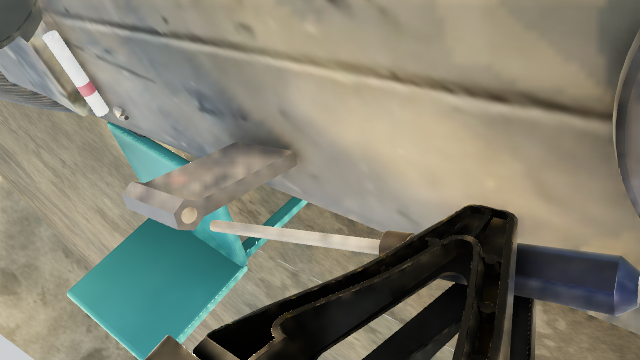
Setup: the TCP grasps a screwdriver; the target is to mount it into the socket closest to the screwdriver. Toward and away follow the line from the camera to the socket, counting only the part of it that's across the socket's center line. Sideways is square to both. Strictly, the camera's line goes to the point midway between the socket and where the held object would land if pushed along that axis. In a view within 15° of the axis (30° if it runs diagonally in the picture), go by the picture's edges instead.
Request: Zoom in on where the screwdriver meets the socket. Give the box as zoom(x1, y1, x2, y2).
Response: zoom(170, 170, 290, 290)
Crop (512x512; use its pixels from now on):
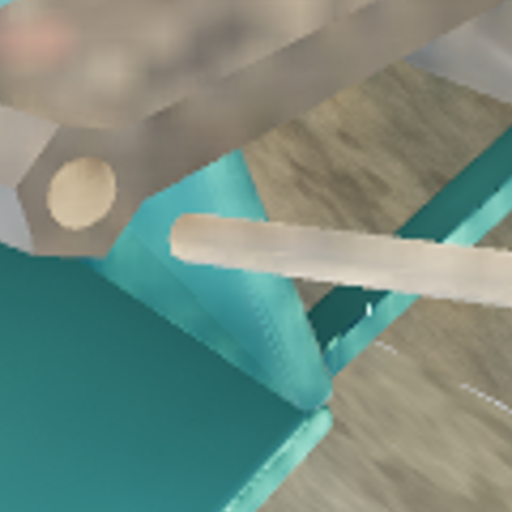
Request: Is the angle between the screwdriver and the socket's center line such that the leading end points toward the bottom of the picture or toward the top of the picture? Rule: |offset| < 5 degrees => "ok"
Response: Down
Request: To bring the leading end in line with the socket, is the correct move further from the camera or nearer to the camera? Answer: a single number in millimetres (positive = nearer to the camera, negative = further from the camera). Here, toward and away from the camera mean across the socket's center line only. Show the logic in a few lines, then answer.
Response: Leading end at [185, 236], socket at [82, 192]
Gap along the axis ≈ 2.7 mm
Pushed straight in, it lands at [168, 230]
Its miss has a component of 94.0 px further from the camera
Scale that way ≈ 9.37 px/mm
Offset = 94.0 / 9.37 = 10.0 mm
Final answer: +10.0
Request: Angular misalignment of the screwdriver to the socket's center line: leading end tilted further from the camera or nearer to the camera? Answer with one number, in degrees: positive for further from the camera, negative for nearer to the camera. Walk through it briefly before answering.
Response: Leading end at [185, 236]
30 mm back along its center line: [434, 273]
If it were straight, that would be at [393, 314]
The difference has a component of 27.2 px further from the camera
At about 9.11 px/mm, that's 27.2 / 9.11 = 3.0 mm
Its back end leans asin(3.0 / 30) = 6° that way, so its leading end points nearer to the camera
Final answer: -6
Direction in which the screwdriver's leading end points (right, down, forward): [-0.81, -0.05, 0.59]
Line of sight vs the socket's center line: 33 degrees
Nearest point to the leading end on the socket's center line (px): [99, 198]
